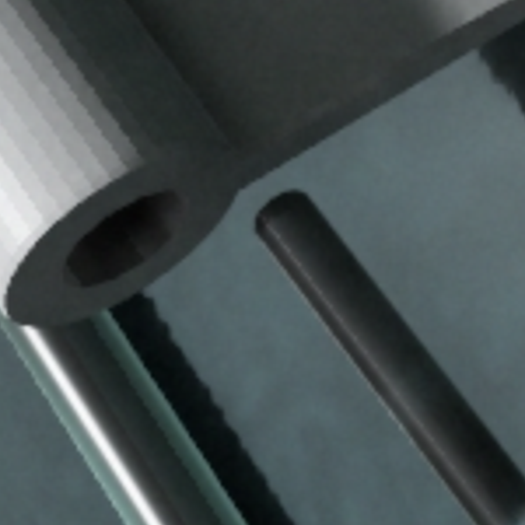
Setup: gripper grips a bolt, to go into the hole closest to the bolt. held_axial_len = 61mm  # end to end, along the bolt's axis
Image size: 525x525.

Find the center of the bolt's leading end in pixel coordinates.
(275, 207)
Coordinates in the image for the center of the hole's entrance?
(126, 239)
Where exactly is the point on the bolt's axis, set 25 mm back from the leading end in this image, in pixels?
(504, 505)
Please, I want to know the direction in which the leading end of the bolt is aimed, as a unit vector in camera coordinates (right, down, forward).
[-0.59, -0.73, 0.33]
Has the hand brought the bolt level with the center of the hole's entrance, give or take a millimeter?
No
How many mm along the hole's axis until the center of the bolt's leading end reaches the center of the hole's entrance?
3.3 mm
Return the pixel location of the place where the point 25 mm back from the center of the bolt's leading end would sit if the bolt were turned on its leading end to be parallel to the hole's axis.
(499, 509)
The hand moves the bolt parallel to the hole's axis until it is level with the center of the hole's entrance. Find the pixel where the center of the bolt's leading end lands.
(248, 170)
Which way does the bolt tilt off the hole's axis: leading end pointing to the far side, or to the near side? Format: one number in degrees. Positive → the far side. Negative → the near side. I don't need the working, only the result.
0
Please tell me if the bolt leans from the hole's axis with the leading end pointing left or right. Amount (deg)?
Left, 1 degree
